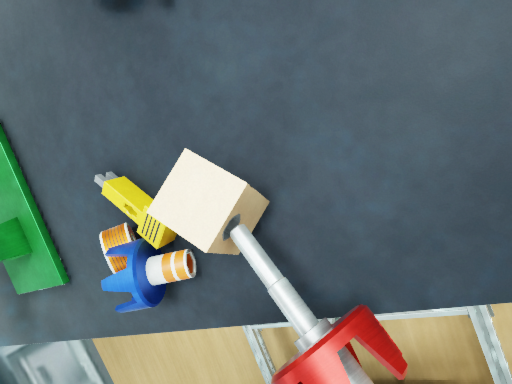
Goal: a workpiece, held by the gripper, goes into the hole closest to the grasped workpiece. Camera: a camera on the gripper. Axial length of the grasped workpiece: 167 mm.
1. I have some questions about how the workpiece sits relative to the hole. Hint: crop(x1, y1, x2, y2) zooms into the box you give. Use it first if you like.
crop(200, 190, 300, 290)
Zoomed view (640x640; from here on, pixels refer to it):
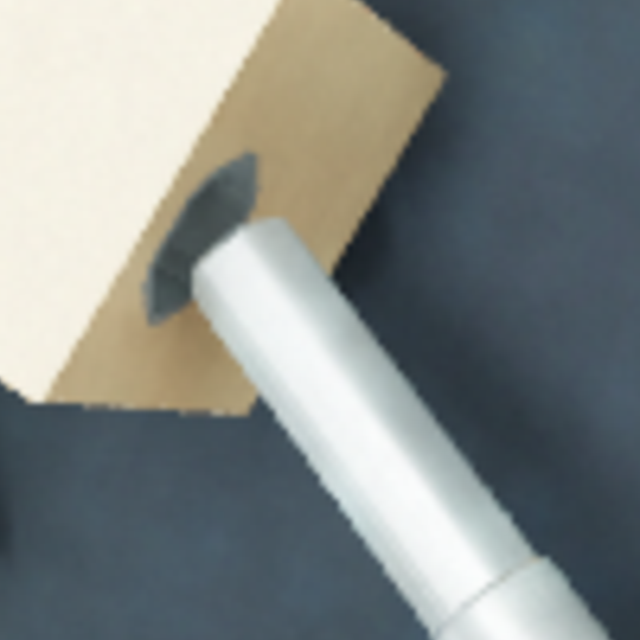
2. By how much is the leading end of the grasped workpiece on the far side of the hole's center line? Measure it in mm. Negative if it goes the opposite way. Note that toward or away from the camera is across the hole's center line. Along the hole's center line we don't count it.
-4
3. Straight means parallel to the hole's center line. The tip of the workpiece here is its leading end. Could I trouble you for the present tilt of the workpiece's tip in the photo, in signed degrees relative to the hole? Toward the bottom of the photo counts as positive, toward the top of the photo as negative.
-20°
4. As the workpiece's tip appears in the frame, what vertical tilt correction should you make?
Tip tilted down
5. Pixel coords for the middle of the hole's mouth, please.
x=202, y=238
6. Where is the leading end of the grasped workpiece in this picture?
x=233, y=250
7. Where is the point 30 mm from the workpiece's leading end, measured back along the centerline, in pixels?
x=433, y=524
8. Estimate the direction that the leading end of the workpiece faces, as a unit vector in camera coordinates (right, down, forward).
[-0.58, -0.71, 0.40]
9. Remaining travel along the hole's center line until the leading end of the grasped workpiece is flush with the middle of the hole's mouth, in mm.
4 mm
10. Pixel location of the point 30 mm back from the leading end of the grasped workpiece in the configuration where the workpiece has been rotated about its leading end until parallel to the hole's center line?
x=519, y=429
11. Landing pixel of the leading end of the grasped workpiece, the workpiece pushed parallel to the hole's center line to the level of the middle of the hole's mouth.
x=194, y=225
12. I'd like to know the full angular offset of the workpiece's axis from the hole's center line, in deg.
20°
